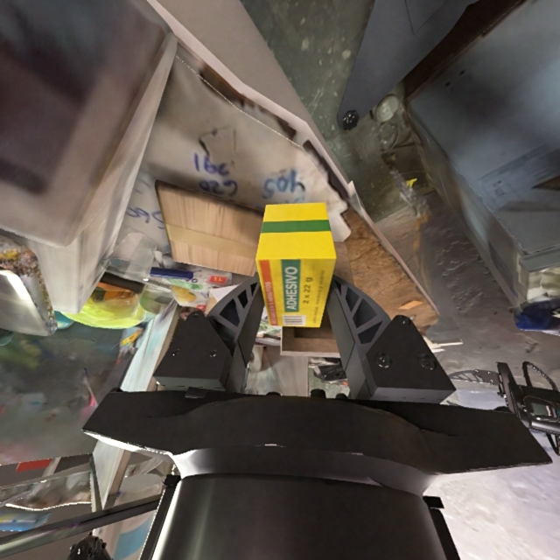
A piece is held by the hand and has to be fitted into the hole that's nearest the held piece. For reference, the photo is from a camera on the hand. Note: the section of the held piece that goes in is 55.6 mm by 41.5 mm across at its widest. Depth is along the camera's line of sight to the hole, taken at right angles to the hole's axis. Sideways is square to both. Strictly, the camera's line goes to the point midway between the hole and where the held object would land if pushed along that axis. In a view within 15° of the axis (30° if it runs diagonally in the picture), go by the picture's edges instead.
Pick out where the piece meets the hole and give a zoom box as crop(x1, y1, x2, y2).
crop(190, 200, 360, 370)
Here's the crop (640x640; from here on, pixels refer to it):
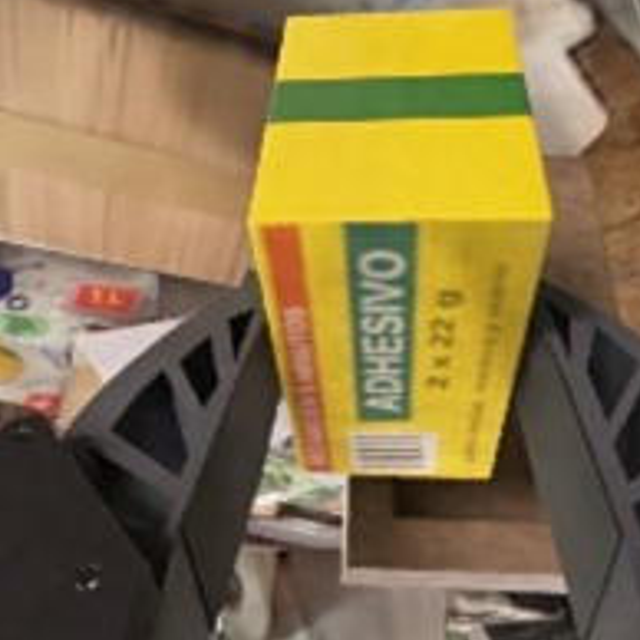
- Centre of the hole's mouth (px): (473, 409)
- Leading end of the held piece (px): (394, 372)
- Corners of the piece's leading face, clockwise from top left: (319, 286), (472, 285), (490, 479), (301, 476)
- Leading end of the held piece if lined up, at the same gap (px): (487, 383)
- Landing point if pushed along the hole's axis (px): (388, 398)
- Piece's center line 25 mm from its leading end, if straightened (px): (407, 322)

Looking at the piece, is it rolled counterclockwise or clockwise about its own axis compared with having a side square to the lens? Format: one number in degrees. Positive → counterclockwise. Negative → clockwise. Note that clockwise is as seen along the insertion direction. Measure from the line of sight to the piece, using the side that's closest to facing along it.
-1

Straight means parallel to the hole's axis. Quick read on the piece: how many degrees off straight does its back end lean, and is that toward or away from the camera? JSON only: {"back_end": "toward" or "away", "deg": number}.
{"back_end": "away", "deg": 6}

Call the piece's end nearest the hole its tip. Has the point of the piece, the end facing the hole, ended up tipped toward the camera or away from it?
Toward the camera

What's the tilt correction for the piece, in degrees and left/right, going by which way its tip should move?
9° left
